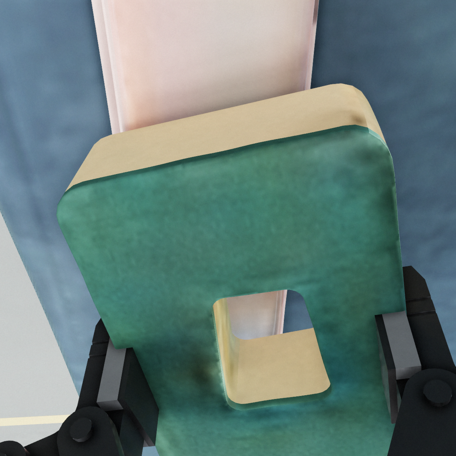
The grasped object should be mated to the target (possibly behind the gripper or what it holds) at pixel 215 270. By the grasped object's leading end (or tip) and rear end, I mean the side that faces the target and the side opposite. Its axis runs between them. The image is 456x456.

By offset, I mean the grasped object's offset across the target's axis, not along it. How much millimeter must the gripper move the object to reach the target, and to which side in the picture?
12.1 mm to the left

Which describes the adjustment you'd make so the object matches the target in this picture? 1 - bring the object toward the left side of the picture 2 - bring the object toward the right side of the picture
1

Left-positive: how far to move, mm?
12.1 mm

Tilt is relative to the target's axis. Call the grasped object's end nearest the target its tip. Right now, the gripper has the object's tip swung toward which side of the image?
Right

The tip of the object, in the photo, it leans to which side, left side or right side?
right

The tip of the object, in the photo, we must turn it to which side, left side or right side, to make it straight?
left

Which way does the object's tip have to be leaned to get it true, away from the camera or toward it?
Toward

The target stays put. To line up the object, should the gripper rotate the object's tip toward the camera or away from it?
Rotate the tip 10° toward the camera.

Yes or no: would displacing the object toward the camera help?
No

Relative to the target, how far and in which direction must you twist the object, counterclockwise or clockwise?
Twist it 14° clockwise.

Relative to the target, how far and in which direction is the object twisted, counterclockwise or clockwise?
It's twisted 14° counterclockwise.
